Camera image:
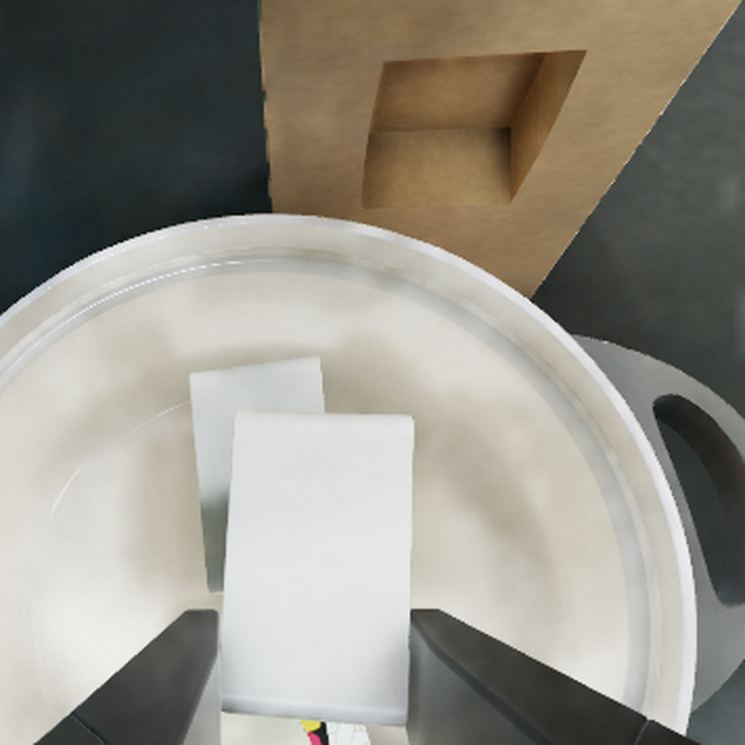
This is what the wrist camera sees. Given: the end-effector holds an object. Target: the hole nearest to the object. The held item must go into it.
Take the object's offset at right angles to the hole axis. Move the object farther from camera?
No
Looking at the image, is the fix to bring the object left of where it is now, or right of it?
The fix is to bring it right.
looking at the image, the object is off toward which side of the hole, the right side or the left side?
the left side
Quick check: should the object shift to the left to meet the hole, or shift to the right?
It should shift to the right.
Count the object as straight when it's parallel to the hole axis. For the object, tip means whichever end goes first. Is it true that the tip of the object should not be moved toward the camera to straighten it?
No
